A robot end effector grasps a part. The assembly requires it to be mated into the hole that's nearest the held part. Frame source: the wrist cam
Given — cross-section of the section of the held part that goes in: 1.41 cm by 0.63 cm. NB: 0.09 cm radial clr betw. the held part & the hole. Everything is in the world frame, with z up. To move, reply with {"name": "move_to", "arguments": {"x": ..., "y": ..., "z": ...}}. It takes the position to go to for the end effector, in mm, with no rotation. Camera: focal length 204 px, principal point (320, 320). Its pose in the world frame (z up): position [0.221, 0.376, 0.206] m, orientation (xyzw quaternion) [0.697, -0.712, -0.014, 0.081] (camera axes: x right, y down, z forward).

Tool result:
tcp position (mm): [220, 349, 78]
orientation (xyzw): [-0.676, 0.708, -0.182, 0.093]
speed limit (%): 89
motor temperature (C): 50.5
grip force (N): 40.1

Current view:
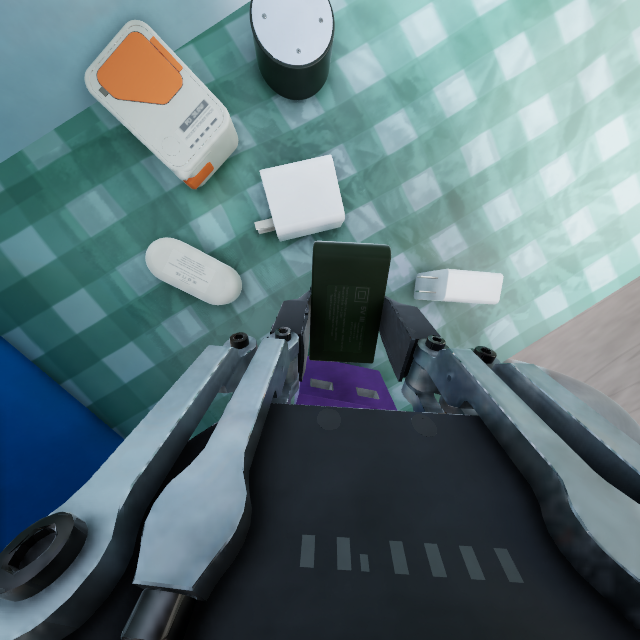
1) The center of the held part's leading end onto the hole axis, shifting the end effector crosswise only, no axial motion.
{"name": "move_to", "arguments": {"x": 221, "y": 353, "z": 78}}
